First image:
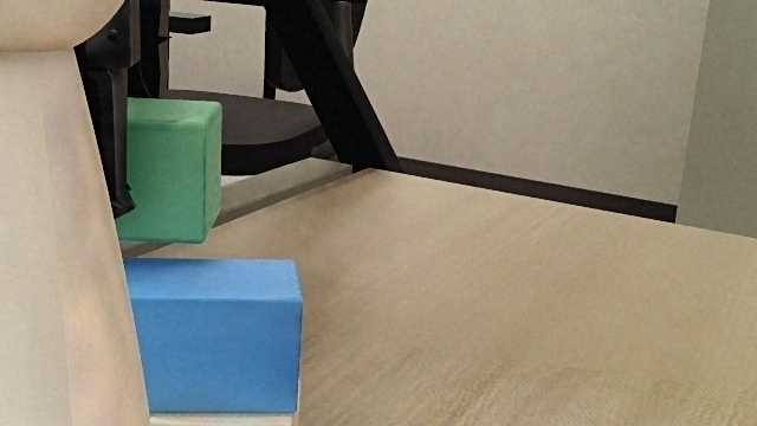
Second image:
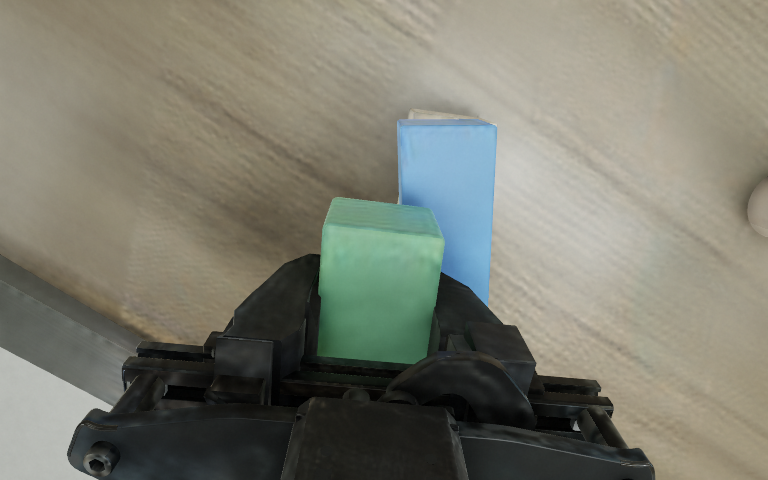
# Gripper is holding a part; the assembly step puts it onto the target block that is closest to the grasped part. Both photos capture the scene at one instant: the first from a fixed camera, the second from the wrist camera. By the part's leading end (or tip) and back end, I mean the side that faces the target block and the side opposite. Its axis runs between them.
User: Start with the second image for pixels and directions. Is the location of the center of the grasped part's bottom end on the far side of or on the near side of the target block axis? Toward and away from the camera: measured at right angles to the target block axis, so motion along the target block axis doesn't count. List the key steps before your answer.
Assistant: The second image: leading end at [373, 293], target block at [448, 222]
The first image: leading end at [98, 222], target block at [176, 276]
Let g be the gap along the axis, d the offset away from the second image's camera, and s the offset to the right in the second image
s ≈ -26.2 mm
In the second image it looks 9.0 mm out along the axis: 0.28 g + 0.92 d + 0.28 s = 9.0
In the first image it looks 13.3 mm out along the axis: 0.94 g - 0.05 d - 0.33 s = 13.3
Solving: g = 5.8 mm, d = 16.0 mm
So: Far side
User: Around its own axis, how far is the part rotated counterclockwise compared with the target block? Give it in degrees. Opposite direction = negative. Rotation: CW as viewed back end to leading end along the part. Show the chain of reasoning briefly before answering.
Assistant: Across its leading end, its midline runs from [325, 288] to [420, 297]
Matched to the target block, that would run from [325, 294] to [421, 291]
So it's rolled about 8° clockwise
So: -8
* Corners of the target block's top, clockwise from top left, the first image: [54, 255], [295, 258], [306, 299], [37, 296]
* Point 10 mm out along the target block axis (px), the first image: [177, 235]
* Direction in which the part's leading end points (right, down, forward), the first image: [-0.06, 0.96, 0.28]
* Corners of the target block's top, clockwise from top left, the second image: [399, 125], [498, 122], [492, 310], [403, 313]
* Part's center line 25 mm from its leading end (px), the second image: [372, 331]
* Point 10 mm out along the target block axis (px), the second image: [452, 231]
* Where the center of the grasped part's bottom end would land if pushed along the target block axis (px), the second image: [373, 286]
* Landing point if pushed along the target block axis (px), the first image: [98, 244]
